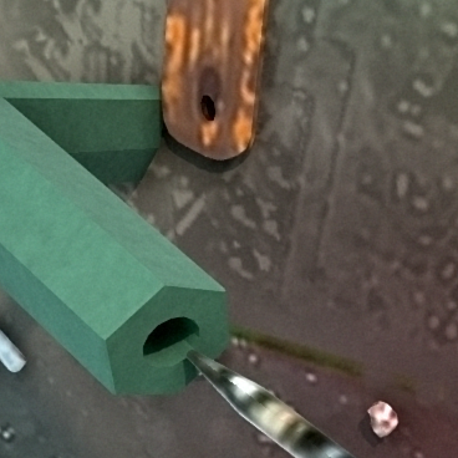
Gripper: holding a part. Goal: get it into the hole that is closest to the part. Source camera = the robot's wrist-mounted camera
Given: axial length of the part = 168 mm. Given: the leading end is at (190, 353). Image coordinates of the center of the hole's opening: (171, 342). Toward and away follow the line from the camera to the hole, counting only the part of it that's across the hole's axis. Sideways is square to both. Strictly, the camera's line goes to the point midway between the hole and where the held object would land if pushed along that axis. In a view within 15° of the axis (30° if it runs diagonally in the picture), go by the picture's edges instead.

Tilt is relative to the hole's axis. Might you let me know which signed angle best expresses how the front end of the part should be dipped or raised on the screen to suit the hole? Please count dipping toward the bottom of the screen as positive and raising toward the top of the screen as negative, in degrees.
-4°

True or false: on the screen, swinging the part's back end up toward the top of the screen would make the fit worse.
True

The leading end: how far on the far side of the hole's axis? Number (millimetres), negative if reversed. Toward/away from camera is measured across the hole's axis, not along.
3
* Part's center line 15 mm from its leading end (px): (256, 404)
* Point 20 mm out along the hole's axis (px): (255, 418)
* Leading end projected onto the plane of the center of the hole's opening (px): (186, 349)
